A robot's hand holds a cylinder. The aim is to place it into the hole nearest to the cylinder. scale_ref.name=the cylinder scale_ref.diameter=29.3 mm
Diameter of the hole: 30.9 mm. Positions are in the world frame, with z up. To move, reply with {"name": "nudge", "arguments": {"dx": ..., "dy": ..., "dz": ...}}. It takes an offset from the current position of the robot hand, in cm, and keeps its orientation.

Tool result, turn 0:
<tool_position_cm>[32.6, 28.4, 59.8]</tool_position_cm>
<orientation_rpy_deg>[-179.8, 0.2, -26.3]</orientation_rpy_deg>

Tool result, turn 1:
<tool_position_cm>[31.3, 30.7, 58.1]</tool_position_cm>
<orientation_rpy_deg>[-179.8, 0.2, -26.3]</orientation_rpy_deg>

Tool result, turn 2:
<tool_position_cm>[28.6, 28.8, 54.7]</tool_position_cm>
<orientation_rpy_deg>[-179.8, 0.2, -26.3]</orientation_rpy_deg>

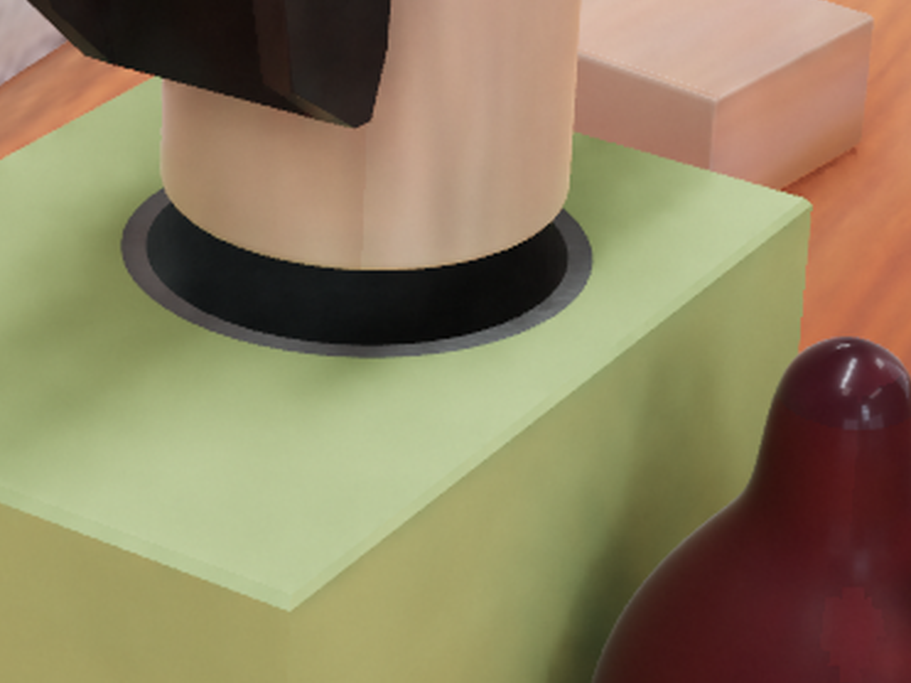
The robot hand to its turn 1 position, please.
{"name": "nudge", "arguments": {"dx": 2.7, "dy": 1.9, "dz": 3.4}}
